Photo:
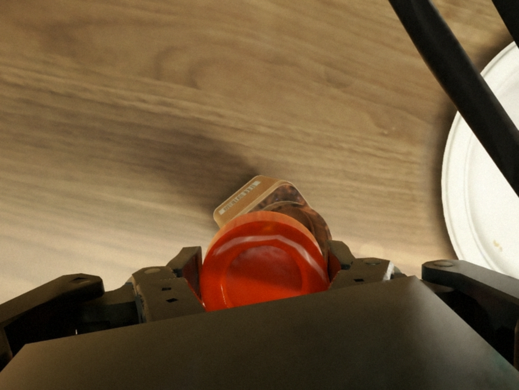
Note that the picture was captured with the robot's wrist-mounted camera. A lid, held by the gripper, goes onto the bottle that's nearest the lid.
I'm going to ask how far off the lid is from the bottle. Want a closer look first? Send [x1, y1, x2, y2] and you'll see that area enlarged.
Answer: [100, 80, 410, 390]
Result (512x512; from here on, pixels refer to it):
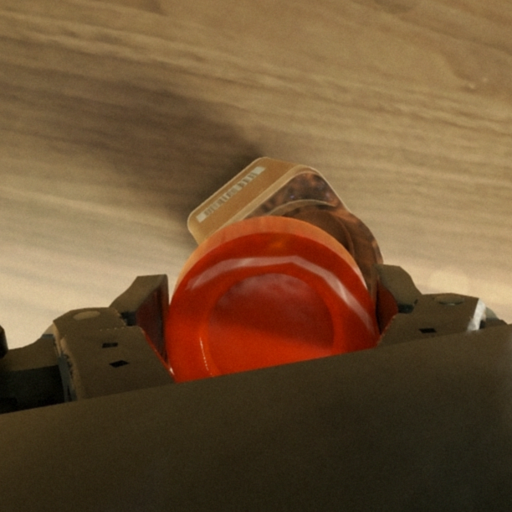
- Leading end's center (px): (270, 313)
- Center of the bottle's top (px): (317, 273)
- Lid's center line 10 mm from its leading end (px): (270, 328)
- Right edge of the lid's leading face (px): (369, 314)
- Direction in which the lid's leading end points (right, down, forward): [0.00, -0.15, 0.99]
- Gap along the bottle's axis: 32.8 mm
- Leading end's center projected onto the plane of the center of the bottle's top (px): (248, 283)
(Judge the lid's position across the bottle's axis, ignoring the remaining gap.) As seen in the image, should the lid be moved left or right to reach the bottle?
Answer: Right
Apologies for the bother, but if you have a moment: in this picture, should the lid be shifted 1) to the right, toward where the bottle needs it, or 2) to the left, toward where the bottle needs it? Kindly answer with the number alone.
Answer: 1
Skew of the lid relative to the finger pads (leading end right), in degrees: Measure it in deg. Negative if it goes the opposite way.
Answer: 0
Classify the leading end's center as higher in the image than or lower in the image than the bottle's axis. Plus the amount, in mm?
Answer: Lower, 2.3 mm
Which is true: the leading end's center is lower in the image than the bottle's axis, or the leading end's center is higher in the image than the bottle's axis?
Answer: Lower
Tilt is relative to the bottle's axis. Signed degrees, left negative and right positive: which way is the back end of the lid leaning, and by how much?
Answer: -10°
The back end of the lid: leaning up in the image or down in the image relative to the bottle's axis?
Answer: Down
